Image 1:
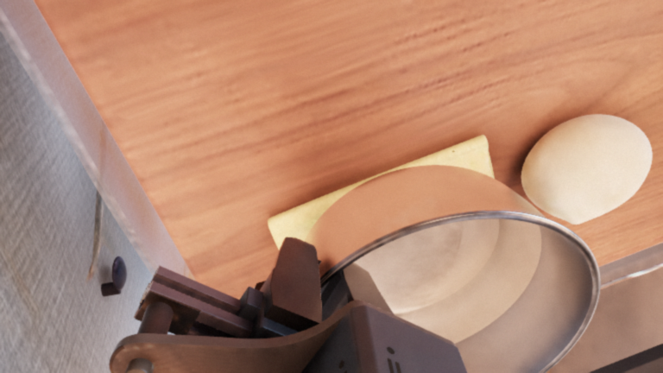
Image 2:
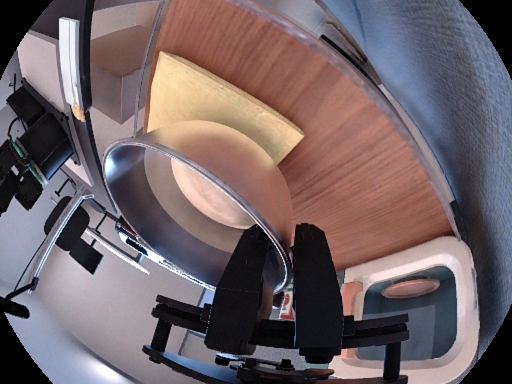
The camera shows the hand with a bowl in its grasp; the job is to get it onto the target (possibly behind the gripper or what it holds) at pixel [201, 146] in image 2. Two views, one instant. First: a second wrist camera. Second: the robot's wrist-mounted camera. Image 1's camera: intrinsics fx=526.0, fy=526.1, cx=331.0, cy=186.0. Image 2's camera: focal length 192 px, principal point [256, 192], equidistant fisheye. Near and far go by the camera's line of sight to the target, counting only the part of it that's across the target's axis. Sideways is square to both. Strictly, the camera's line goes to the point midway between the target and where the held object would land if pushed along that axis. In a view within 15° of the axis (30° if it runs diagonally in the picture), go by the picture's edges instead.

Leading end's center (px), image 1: [406, 248]
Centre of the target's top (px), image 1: [404, 265]
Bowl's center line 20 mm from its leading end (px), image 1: [420, 281]
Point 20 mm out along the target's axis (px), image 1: [418, 291]
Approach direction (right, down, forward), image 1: [-0.20, -0.47, 0.86]
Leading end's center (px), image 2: [220, 185]
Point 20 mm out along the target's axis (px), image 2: [187, 164]
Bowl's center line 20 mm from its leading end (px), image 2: [205, 205]
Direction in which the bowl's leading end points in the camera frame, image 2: [0.35, -0.64, 0.69]
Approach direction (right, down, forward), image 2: [0.28, -0.74, 0.61]
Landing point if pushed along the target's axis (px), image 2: [231, 165]
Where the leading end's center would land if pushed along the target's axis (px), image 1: [392, 224]

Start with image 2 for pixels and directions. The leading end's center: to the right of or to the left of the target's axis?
Right

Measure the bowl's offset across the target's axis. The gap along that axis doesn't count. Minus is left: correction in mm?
-26 mm

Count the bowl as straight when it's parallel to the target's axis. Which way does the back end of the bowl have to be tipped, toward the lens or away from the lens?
Away from the lens

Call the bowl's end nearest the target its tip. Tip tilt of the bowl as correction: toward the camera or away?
As correction, the tip should be tilted 4° toward the camera.

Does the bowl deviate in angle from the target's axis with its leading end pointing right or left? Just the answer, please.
Right

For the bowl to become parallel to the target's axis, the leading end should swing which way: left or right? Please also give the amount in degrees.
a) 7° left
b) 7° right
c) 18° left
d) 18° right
a

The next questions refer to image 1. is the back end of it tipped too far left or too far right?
left
